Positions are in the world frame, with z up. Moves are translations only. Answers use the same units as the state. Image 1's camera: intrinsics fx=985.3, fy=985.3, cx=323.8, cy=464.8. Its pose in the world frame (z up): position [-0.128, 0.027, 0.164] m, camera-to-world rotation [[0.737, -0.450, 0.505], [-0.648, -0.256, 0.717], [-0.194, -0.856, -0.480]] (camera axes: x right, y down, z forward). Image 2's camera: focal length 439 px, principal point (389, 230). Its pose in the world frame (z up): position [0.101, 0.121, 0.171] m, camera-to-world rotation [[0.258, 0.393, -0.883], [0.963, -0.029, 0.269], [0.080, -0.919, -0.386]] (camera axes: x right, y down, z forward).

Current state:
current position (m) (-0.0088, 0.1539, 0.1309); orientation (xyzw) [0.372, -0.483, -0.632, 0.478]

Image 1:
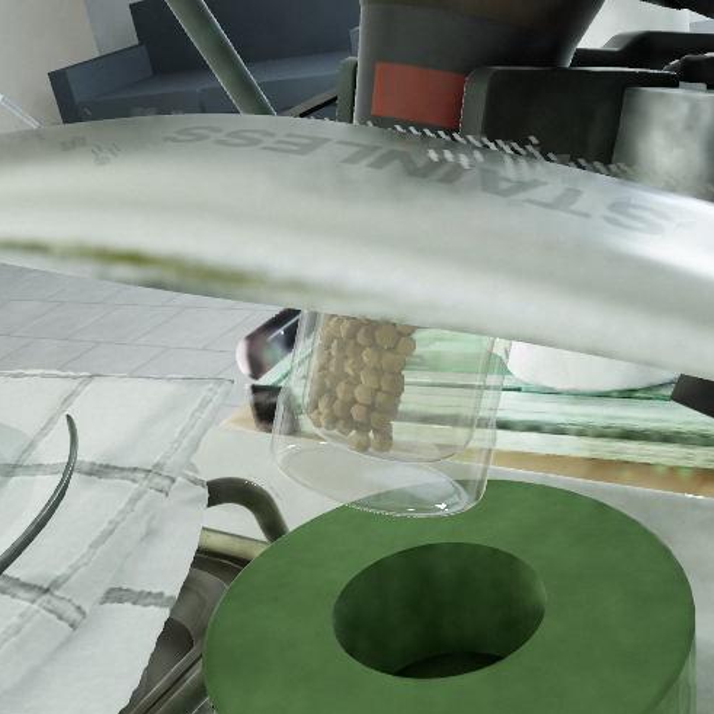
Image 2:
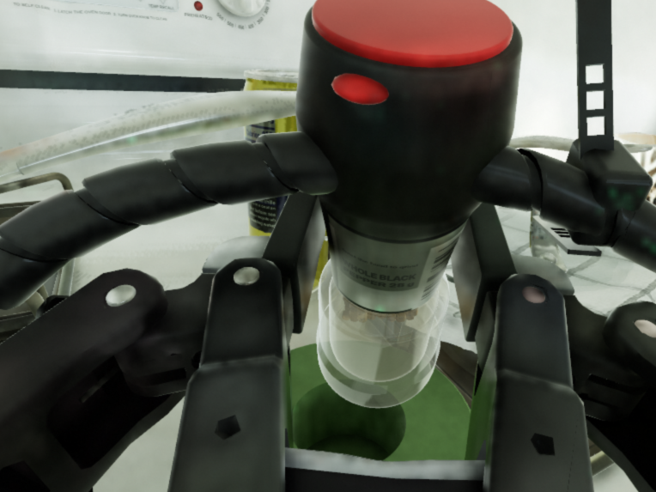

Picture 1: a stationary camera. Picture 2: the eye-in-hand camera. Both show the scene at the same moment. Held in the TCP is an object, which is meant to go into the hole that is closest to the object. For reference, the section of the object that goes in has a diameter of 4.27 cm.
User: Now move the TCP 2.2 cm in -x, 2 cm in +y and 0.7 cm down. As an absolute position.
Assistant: (-0.0308, 0.1739, 0.1239)
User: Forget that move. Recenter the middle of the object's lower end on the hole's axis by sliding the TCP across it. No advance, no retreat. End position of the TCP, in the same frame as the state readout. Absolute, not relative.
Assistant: (-0.0068, 0.1443, 0.1309)
